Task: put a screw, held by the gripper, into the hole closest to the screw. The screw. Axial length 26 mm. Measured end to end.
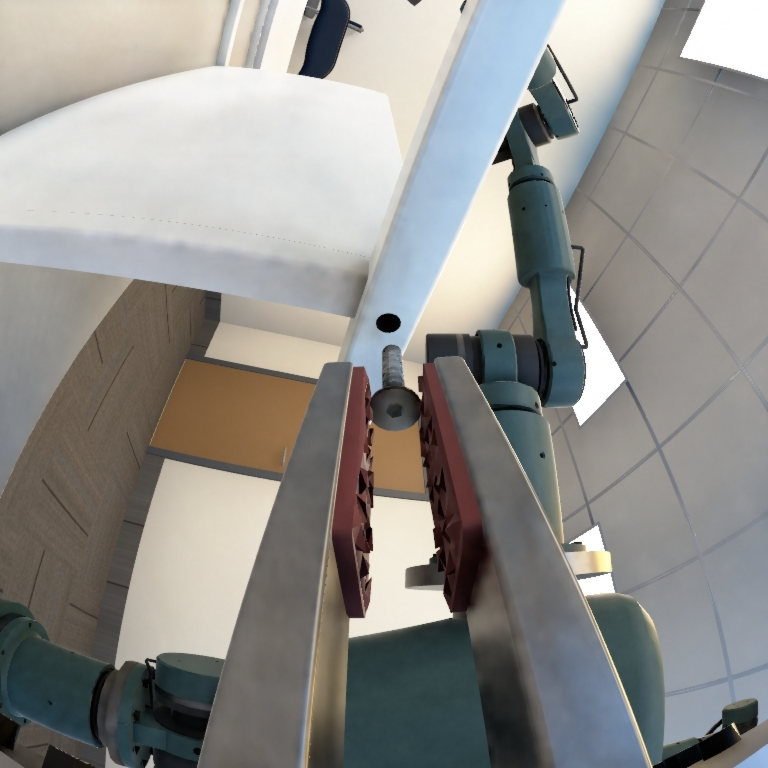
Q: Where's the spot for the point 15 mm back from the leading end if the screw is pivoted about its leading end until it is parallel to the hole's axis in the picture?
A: (393, 398)
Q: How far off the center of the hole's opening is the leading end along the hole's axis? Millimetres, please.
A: 7.4 mm
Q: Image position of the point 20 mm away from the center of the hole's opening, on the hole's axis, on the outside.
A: (390, 380)
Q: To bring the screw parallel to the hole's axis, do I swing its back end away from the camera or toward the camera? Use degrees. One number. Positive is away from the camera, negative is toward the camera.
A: +18.0
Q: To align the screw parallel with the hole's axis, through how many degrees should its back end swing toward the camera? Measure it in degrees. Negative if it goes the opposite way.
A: -18.0
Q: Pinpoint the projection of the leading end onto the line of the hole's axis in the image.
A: (389, 342)
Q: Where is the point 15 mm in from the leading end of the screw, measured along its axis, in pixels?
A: (393, 382)
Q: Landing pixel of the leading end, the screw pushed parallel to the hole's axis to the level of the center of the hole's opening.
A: (391, 332)
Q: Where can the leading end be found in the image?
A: (391, 352)
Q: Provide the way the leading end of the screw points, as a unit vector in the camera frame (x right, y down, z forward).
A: [-0.01, -0.50, 0.87]
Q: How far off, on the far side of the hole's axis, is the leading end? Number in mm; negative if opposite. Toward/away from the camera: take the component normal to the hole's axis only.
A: +3.3
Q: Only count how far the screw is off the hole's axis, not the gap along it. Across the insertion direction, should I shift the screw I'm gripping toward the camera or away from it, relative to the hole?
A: I should shift it toward the camera.
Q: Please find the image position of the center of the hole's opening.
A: (388, 323)
